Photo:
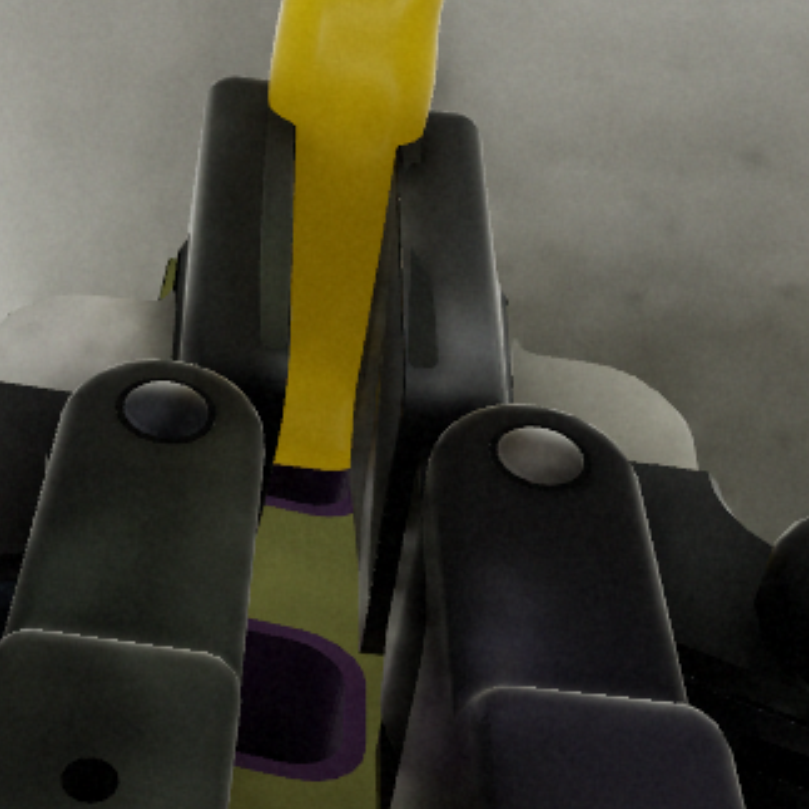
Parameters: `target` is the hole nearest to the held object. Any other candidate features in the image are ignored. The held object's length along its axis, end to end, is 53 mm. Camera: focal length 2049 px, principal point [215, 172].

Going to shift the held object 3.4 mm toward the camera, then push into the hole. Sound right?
No. Swing the held object's rear end 5.4 degrees right and 9.3 degrees away from the camera, pivoting on its leading end. Then make that move, and slide it straight in.
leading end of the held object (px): [302, 440]
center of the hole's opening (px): [242, 687]
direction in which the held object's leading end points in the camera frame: [-0.08, 0.86, 0.50]
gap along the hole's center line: 22.1 mm
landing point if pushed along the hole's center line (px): [245, 664]
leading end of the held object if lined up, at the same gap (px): [299, 459]
